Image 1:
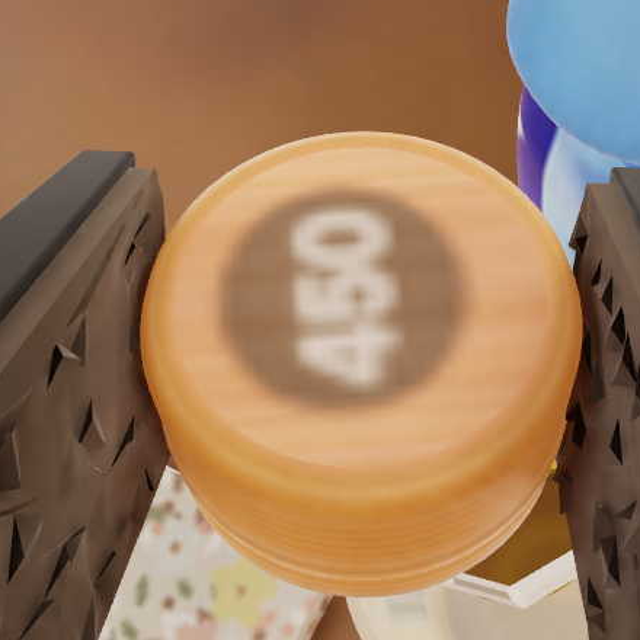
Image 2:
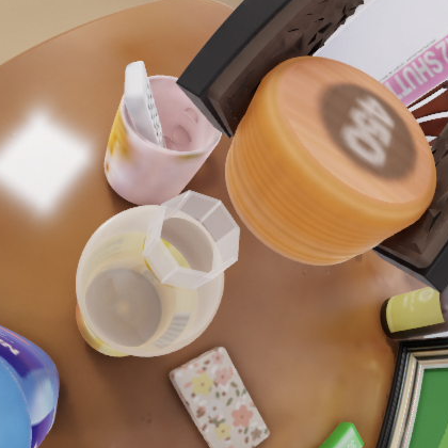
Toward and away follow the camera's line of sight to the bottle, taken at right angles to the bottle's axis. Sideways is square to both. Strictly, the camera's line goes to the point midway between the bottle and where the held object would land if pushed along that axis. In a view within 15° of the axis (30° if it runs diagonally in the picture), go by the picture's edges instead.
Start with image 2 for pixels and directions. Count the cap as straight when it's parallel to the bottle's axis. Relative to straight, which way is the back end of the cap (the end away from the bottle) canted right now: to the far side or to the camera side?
Camera side
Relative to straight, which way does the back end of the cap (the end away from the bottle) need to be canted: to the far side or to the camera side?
Far side
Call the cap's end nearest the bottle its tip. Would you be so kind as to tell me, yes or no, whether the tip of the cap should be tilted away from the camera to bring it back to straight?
No
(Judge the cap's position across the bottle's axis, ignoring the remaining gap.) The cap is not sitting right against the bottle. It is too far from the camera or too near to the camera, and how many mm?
Too far from the camera, by 1.6 mm.
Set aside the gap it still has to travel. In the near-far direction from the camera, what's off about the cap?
It's too far from the camera.
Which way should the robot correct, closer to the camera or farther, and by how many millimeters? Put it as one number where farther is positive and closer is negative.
-1.6 mm
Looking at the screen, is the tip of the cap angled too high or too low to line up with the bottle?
Too low
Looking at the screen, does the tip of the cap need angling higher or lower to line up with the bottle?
Higher
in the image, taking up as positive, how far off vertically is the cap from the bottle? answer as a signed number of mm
-6.4 mm
